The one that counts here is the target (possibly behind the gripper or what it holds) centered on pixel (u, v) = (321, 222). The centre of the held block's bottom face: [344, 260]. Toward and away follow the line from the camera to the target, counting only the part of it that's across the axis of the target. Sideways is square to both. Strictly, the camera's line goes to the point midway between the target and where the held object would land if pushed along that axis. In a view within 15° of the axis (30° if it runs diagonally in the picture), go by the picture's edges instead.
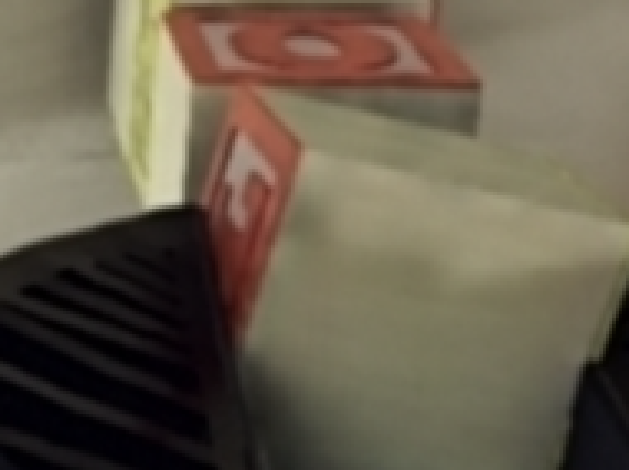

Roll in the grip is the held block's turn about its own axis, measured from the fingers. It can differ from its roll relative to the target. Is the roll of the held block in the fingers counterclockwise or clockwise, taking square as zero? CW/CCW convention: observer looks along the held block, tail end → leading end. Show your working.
Across its leading end, its midline runs from [298, 397] to [391, 117]
Square in the fingers, that would run from [327, 401] to [361, 113]
So it's rolled about 12° clockwise
=> clockwise

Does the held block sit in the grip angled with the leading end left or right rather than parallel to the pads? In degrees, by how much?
0 deg

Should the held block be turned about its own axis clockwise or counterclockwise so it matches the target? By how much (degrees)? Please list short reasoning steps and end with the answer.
Across its leading end, its midline runs from [298, 397] to [391, 117]
Matched to the target, that would run from [330, 401] to [358, 113]
So it's rolled about 13° clockwise
=> counterclockwise, 13 deg

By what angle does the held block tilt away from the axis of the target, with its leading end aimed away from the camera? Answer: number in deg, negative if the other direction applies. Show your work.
Leading end at [344, 260]
20 mm back along its center line: [391, 319]
If it were straight, that would be at [386, 337]
The difference has a component of 13.0 px closer to the camera
At about 10.32 px/mm, that's 13.0 / 10.32 = 1.3 mm
Its tail end leans asin(1.3 / 20) = 4° that way, so its leading end points farther from the camera
=> 4

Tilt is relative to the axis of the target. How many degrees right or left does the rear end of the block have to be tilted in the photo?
3° left.

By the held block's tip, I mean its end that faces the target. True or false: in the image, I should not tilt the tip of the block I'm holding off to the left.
True
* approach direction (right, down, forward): [0.06, -0.39, 0.92]
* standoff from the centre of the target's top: 11.8 mm
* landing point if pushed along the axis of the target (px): [322, 221]
